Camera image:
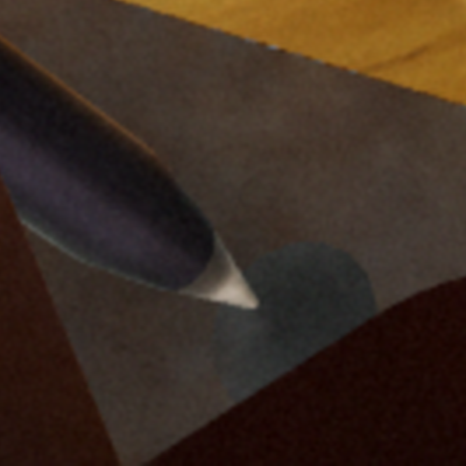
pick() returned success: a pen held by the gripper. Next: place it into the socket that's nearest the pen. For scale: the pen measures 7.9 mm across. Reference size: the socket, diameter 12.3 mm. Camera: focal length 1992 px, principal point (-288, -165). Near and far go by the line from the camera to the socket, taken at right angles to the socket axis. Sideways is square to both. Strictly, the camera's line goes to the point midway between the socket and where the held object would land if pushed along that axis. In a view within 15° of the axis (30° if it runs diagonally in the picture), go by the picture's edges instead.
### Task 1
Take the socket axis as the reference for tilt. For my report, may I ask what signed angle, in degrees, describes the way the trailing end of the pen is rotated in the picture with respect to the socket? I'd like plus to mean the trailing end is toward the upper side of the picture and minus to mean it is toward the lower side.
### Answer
-2.2°

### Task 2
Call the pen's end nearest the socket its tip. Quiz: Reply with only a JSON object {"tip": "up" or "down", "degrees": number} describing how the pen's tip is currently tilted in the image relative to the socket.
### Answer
{"tip": "up", "degrees": 2.2}

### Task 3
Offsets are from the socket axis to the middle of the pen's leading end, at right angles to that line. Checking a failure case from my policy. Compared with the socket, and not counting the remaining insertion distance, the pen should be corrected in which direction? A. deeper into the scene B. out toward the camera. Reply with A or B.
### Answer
A

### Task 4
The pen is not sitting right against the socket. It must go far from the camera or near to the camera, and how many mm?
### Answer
Far from the camera, by 1.8 mm.

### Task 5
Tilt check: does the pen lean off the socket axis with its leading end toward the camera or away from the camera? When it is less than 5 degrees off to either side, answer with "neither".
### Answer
neither

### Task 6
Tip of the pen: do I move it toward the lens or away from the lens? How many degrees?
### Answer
Toward the lens, 3.7°
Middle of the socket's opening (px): (291, 326)
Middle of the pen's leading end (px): (252, 302)
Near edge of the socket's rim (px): (353, 376)
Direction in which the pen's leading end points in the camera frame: [0.68, 0.50, 0.54]
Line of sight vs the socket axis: 40.3 degrees
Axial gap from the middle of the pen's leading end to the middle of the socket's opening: 6.3 mm
